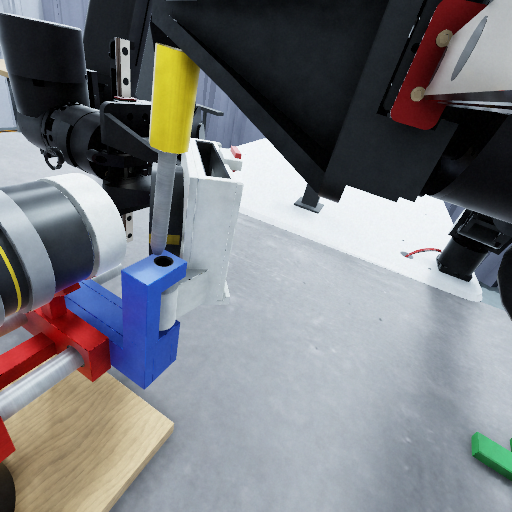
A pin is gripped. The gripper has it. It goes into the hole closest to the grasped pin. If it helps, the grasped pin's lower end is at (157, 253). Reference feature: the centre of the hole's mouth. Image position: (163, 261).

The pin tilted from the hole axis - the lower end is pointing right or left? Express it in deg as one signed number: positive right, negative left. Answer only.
-3.0
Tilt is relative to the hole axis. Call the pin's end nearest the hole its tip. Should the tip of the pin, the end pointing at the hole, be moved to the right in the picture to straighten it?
Yes
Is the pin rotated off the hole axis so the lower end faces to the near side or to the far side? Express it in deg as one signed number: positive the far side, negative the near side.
2.1
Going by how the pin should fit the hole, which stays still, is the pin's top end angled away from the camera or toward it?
The top end is angled 2.1 degrees toward the camera.
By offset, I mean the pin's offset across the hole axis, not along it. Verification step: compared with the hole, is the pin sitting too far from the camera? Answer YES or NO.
YES
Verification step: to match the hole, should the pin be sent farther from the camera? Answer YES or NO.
NO
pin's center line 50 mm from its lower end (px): (168, 149)
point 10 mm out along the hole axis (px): (164, 243)
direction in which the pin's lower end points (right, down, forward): [-0.27, 0.80, 0.53]
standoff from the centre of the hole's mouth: 2.7 mm
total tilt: 3.7°
